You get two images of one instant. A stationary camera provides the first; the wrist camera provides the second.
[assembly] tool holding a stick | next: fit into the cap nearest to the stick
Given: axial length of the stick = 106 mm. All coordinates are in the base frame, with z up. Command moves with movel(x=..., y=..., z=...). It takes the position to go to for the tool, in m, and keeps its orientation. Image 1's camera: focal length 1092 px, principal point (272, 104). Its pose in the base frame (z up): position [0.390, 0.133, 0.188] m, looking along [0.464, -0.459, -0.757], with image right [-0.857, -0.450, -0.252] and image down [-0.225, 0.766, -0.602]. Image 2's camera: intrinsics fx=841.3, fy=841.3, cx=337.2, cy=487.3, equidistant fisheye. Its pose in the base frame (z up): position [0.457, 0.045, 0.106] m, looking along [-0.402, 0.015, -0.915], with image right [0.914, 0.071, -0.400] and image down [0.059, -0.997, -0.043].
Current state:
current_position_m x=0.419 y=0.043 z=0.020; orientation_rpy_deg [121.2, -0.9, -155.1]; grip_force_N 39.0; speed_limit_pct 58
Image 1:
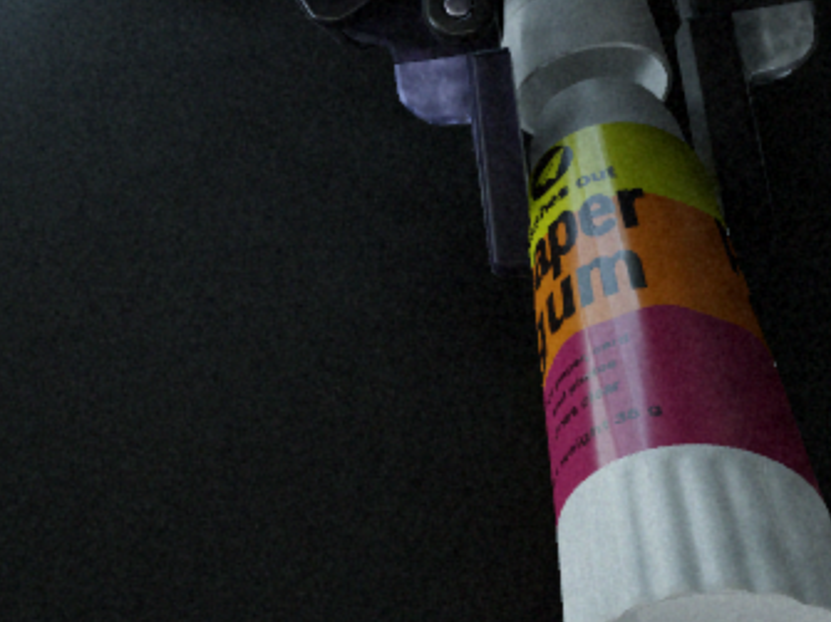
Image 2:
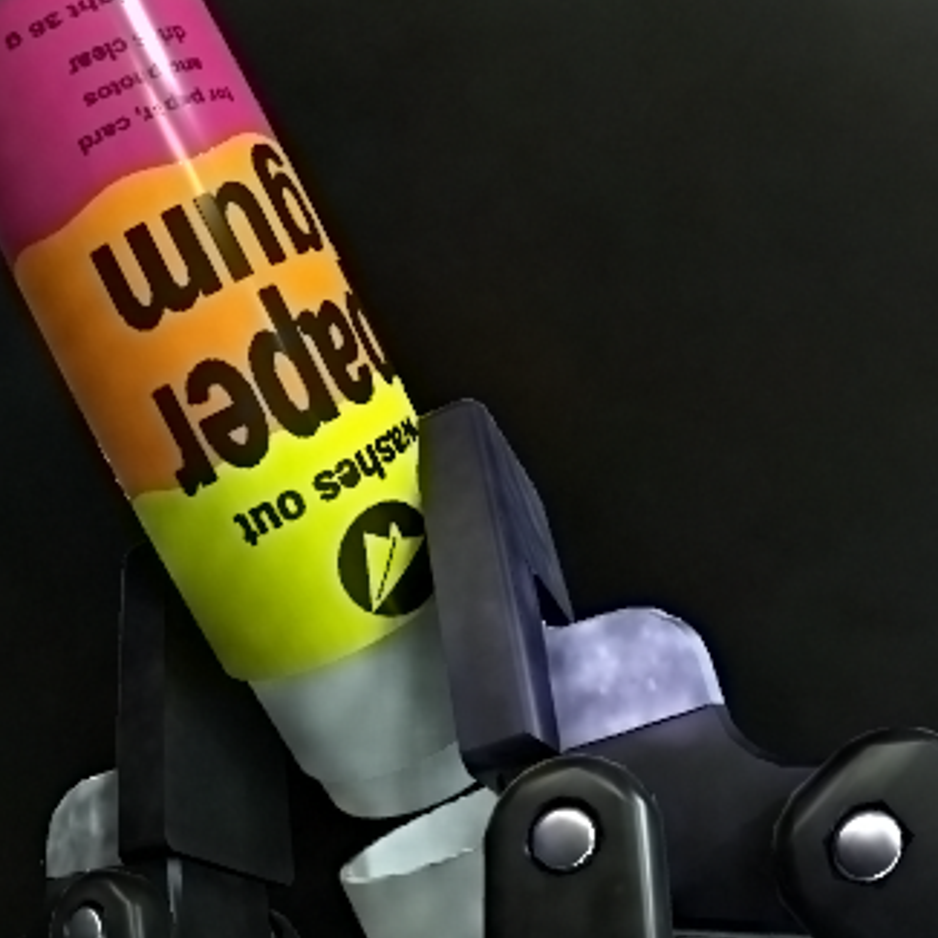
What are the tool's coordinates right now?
x=0.419 y=0.043 z=0.020

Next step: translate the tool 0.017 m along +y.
movel(x=0.419, y=0.060, z=0.020)
